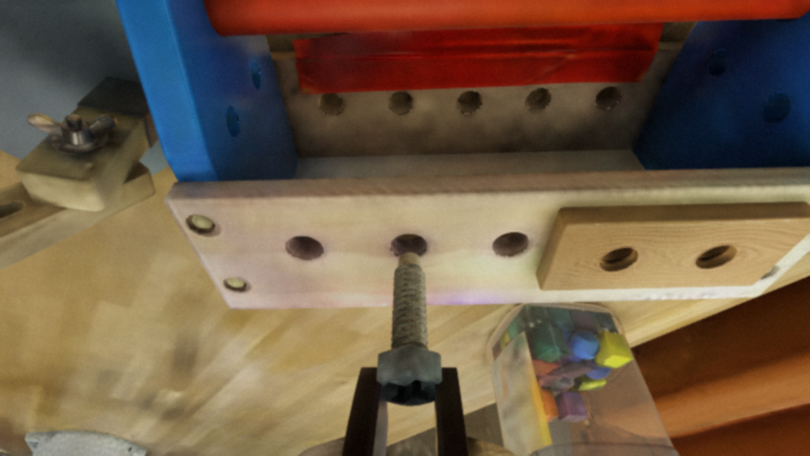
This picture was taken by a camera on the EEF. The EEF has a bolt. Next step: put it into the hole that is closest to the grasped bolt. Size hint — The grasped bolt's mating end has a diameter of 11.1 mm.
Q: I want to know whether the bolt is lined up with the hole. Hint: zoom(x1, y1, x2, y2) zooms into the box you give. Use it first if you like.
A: zoom(310, 220, 500, 410)
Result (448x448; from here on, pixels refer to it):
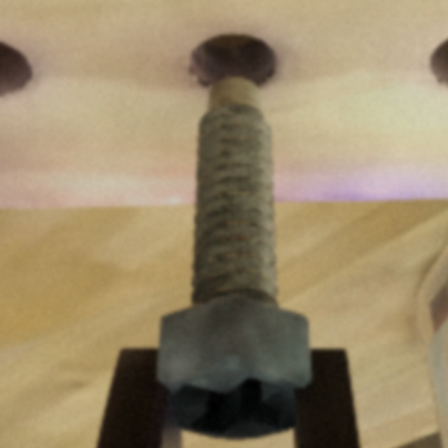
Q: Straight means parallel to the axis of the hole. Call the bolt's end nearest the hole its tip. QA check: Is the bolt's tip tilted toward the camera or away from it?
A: The tip is tilted 4° away from the camera.
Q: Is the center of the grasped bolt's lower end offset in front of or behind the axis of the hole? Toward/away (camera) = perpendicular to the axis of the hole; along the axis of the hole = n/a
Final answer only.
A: In front
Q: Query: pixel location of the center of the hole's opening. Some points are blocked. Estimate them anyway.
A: (232, 64)
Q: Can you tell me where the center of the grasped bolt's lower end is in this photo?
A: (234, 93)
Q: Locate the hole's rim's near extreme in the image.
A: (231, 35)
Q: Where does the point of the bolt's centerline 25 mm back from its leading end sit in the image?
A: (234, 225)
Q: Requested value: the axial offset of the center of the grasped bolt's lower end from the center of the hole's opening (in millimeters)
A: 7
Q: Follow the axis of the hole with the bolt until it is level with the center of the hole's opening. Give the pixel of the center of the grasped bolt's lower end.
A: (233, 58)
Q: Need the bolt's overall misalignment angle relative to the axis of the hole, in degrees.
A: 4
